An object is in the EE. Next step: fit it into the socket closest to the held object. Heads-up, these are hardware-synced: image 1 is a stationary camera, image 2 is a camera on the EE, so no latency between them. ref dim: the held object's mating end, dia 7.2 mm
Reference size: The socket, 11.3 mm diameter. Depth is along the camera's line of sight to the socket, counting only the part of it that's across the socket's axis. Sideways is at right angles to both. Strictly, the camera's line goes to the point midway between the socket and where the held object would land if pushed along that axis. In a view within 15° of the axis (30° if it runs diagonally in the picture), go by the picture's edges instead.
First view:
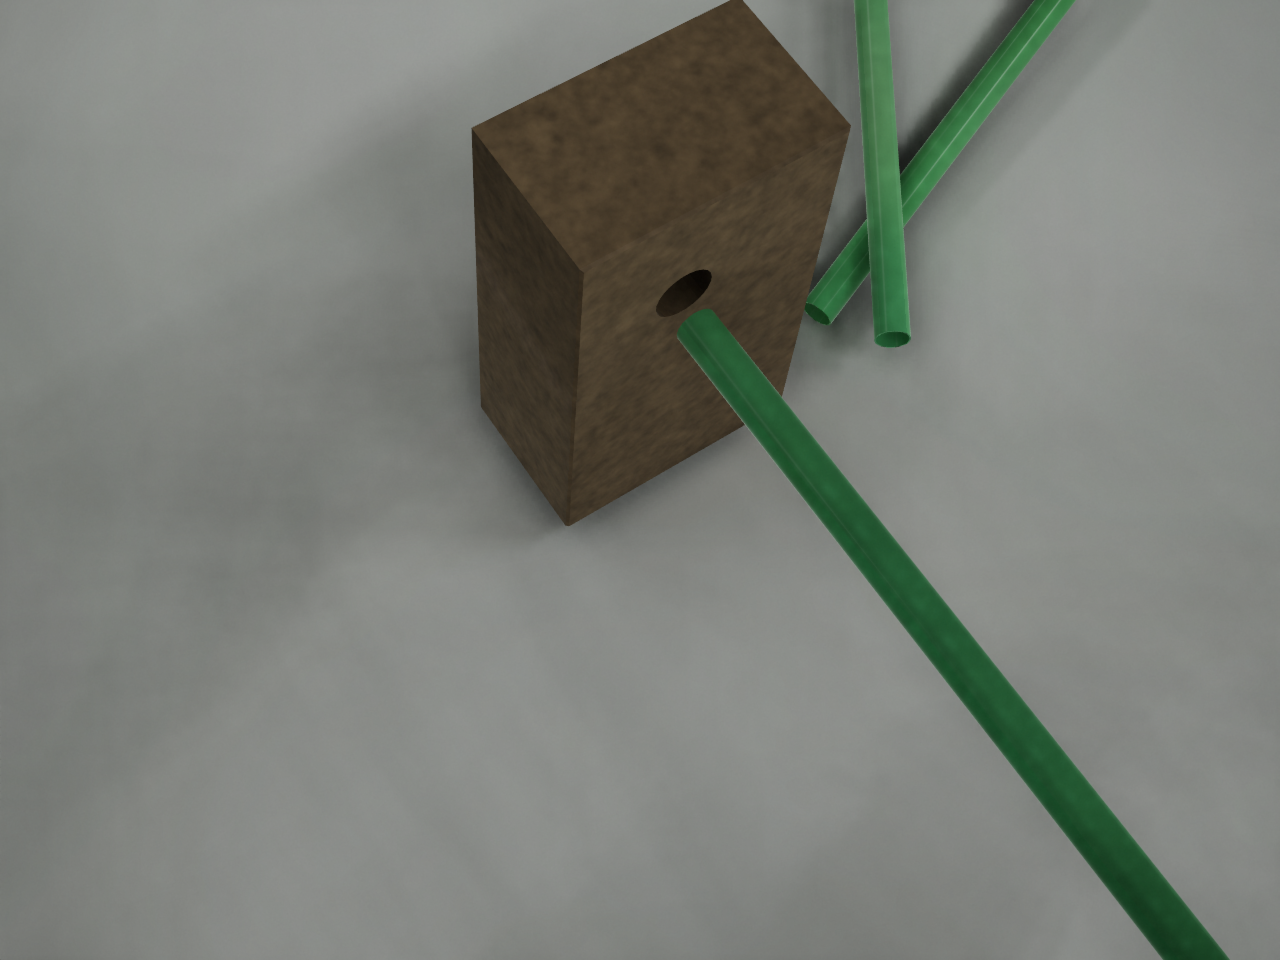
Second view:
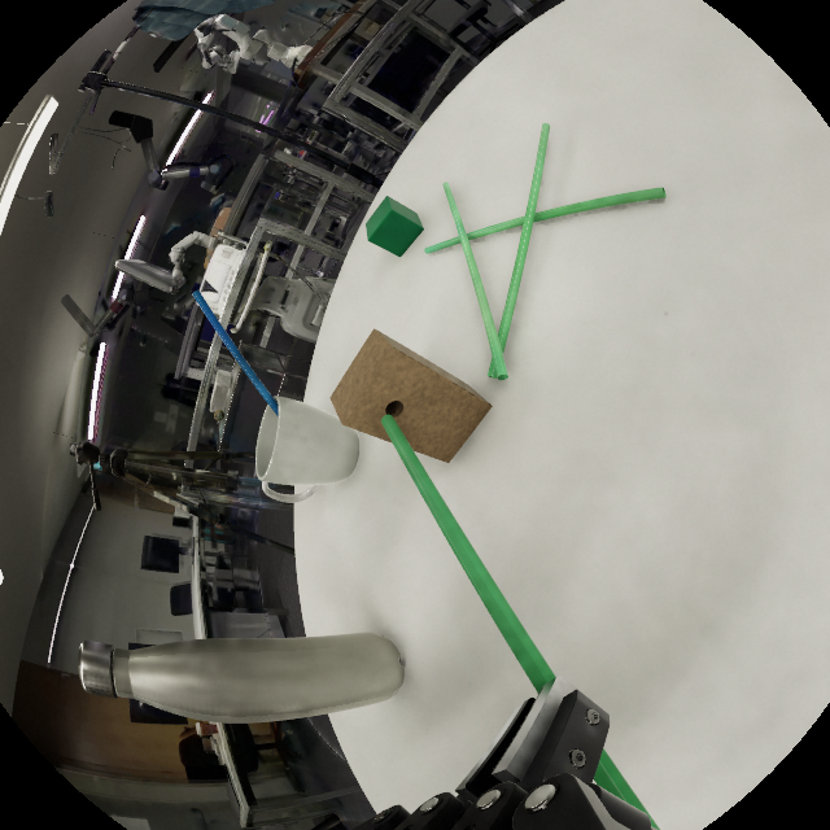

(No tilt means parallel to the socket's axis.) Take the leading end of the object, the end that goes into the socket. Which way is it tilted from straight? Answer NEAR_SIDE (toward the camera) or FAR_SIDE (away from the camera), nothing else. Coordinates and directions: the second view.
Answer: FAR_SIDE
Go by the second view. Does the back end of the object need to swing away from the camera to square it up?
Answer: Yes
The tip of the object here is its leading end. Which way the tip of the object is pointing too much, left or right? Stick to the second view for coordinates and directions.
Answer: It points too much to the right.
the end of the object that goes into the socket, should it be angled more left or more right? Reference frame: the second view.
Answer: left
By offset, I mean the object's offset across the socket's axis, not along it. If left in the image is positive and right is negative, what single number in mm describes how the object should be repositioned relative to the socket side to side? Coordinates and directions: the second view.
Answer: -6.9 mm
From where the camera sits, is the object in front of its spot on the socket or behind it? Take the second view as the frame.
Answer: in front
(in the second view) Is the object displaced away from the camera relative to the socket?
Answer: No
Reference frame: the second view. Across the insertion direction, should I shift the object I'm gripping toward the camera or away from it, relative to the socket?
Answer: I should shift it away from the camera.
